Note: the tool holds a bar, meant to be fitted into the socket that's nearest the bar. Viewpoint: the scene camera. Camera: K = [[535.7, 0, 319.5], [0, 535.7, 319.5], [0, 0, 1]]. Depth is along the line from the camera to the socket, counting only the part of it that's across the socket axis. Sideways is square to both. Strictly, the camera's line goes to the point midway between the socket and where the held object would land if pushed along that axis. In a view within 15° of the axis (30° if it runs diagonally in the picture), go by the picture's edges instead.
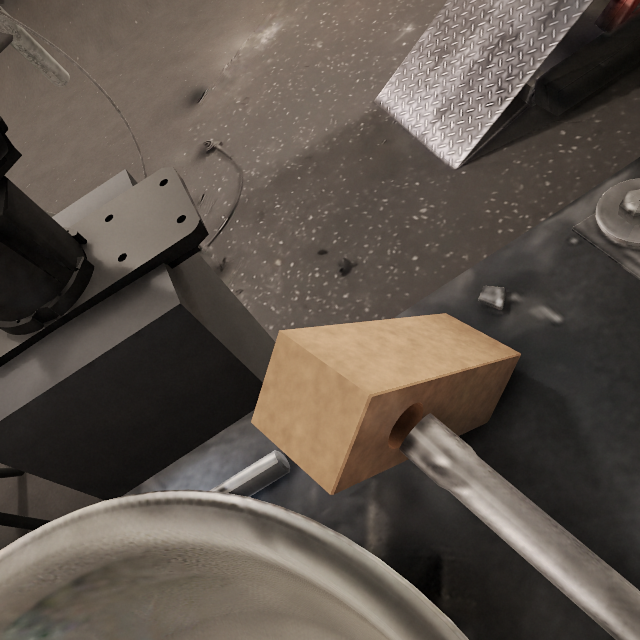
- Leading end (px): (415, 432)
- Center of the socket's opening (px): (406, 426)
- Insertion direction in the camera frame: [-0.68, -0.45, 0.58]
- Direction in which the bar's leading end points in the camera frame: [-0.70, -0.59, 0.41]
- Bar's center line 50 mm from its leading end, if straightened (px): (599, 565)
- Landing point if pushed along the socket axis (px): (406, 425)

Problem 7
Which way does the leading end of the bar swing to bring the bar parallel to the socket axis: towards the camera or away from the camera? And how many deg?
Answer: Away, 12°

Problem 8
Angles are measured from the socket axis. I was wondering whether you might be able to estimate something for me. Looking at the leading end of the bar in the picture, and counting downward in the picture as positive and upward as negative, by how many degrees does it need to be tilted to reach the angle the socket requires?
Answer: +5°

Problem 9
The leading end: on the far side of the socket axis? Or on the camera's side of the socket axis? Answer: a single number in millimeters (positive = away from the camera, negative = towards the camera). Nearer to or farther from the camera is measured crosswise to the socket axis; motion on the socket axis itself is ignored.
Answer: -1

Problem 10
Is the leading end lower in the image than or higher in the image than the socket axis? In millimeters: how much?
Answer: 0 mm
